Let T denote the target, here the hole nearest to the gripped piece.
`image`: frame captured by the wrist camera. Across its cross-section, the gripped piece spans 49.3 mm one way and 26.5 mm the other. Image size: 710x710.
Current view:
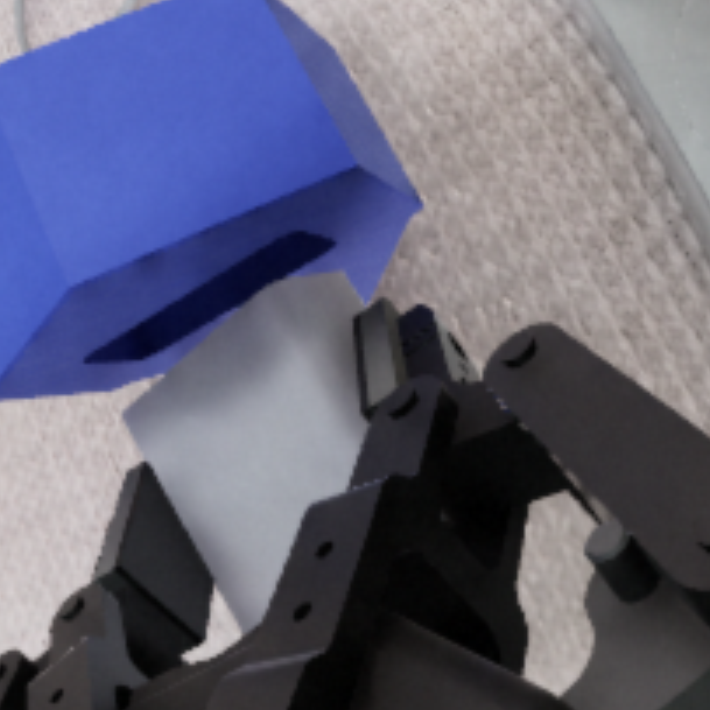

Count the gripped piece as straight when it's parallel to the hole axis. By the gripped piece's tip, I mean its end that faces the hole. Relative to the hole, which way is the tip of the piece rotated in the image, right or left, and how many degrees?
Left, 4 degrees
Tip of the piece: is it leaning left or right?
Left.
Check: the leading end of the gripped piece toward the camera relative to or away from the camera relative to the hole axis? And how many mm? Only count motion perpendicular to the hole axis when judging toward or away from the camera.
Can't tell exactly from this view: somewhere between 1.0 mm away and 13.0 mm away. I'd look again from closer, or from another side.
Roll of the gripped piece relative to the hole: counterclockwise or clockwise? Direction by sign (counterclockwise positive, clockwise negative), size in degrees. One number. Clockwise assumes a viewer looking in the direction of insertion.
16
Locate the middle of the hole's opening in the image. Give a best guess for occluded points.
(210, 302)
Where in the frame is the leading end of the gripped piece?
(229, 346)
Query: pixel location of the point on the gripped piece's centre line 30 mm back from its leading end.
(308, 480)
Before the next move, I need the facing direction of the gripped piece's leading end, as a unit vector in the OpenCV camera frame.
[-0.50, -0.83, 0.25]
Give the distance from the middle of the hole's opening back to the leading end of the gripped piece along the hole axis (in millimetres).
8.7 mm
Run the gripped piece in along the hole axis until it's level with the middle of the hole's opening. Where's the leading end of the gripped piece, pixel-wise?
(210, 307)
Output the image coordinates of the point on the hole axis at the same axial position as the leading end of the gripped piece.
(230, 342)
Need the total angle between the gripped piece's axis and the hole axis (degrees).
5 degrees
